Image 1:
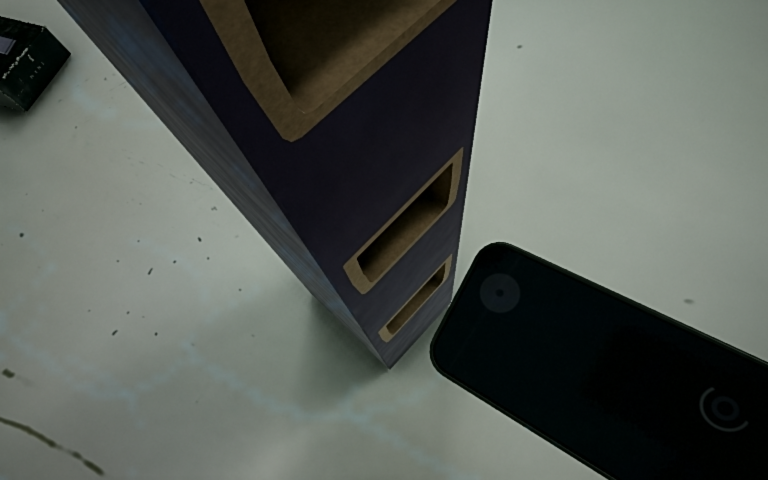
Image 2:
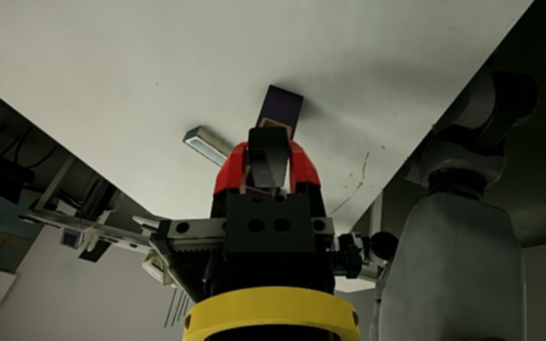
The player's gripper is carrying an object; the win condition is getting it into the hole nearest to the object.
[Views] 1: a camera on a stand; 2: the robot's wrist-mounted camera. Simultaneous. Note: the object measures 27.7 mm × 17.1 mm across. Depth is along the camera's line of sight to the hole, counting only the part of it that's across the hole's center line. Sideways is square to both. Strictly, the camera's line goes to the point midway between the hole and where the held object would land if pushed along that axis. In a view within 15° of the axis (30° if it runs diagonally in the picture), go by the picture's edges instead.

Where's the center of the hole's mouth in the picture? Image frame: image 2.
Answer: (260,180)

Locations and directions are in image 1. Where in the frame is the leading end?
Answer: (461,300)

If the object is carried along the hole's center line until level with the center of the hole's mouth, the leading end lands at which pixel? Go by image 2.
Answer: (264,187)

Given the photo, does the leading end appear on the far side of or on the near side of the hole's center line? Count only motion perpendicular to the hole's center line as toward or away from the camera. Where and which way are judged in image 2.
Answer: near side

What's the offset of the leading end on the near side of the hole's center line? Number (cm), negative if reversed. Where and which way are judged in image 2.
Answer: 0.48

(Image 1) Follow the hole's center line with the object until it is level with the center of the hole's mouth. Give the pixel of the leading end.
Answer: (386,237)

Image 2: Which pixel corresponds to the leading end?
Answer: (268,179)

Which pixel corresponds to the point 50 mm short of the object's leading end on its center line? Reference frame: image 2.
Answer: (268,159)

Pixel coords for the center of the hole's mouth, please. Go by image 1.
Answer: (408,227)

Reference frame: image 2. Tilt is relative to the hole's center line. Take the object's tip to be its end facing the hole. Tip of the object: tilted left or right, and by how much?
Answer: Right by 9°

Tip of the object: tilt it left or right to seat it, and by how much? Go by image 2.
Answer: Left by 9°

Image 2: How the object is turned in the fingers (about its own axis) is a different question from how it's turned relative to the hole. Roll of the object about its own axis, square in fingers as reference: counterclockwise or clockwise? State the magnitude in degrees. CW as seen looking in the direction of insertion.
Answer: counterclockwise, 1°

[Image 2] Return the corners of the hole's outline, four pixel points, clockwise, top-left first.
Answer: (248,167), (276,176), (271,193), (243,184)

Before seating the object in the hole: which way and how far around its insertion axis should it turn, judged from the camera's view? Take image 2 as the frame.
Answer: clockwise 17°

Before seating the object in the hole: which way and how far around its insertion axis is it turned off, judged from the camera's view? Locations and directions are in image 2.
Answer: counterclockwise 17°

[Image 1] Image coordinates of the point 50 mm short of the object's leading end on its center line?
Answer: (733,447)

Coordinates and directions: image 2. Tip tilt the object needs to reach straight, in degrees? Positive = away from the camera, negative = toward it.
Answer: -9°

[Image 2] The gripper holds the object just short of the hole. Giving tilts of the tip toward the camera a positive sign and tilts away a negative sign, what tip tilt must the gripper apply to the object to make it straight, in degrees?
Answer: +9°

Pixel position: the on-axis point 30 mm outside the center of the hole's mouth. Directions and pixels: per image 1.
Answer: (511,311)

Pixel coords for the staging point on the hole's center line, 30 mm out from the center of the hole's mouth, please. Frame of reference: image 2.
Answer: (265,168)

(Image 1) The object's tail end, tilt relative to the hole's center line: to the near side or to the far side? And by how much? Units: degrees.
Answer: near side, 4°
